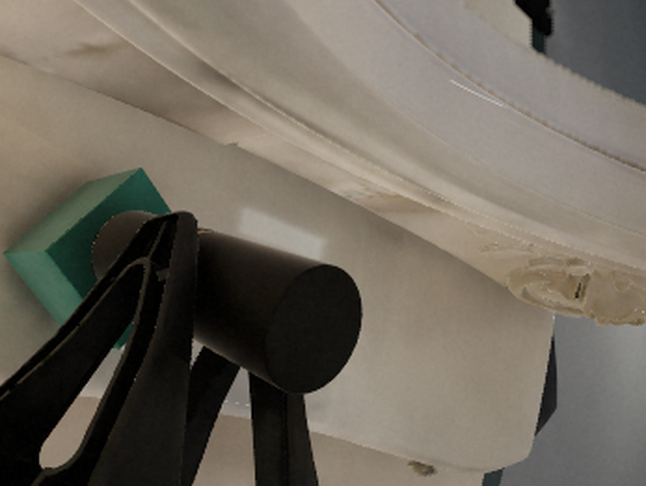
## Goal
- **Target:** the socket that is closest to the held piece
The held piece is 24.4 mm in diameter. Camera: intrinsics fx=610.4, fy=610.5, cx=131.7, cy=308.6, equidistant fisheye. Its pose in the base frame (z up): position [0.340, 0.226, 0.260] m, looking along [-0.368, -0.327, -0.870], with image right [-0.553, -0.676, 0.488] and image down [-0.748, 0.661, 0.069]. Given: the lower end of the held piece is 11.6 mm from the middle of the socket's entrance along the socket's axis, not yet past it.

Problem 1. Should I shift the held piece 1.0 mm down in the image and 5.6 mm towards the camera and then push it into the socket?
No. That move goes the wrong way. Tilt the held piece's rear end 11.2° up in the image, pivoting on its leading end. Shift the held piece 1.0 mm down in the image and 5.6 mm away from the camera. Then slide it straight in.

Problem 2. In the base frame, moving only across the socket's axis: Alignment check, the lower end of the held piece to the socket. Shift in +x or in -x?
-x

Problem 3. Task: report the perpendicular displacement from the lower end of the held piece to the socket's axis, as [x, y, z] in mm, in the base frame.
[-4.2, -3.7, 0.0]

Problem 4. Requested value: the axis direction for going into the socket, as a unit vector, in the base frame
[0.00, 0.00, -1.00]

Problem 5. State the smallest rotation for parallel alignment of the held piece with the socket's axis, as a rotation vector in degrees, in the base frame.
[8, 8, 0]

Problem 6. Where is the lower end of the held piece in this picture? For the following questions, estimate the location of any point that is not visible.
(131, 253)

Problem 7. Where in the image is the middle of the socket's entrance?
(128, 257)

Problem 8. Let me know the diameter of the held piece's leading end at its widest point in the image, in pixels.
88 px

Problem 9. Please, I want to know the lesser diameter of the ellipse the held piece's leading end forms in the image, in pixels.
77 px

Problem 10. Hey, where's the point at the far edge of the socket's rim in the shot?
(164, 256)

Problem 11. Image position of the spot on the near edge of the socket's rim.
(90, 258)

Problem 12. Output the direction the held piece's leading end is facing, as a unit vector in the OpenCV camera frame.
[-0.45, -0.26, 0.85]

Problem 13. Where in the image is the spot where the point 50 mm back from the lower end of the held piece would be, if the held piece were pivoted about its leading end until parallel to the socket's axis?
(247, 251)

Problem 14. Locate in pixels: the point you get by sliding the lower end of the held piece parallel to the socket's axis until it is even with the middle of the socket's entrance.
(112, 254)

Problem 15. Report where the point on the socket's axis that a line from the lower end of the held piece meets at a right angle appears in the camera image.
(148, 257)
